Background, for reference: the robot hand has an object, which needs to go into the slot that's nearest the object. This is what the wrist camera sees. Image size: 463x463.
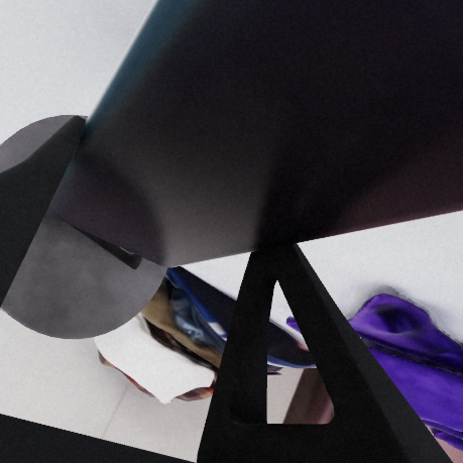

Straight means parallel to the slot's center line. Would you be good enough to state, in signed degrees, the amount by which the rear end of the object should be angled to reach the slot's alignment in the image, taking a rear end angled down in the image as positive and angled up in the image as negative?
+11°
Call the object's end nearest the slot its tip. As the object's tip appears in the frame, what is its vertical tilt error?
Tip tilted down
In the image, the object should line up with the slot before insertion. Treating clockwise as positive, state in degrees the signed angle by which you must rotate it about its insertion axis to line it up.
+7°
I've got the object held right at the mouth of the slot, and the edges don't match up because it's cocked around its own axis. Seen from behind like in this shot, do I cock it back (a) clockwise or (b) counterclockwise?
a
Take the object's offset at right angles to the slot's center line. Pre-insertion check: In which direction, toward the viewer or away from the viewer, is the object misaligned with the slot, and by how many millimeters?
Away from the viewer, 4.9 mm
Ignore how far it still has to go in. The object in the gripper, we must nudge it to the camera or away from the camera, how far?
To the camera, 4.9 mm.
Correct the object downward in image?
No
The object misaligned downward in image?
Yes
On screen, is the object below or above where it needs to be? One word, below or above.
below
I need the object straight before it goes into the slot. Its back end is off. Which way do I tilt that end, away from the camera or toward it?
Away from the camera.
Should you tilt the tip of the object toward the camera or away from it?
toward
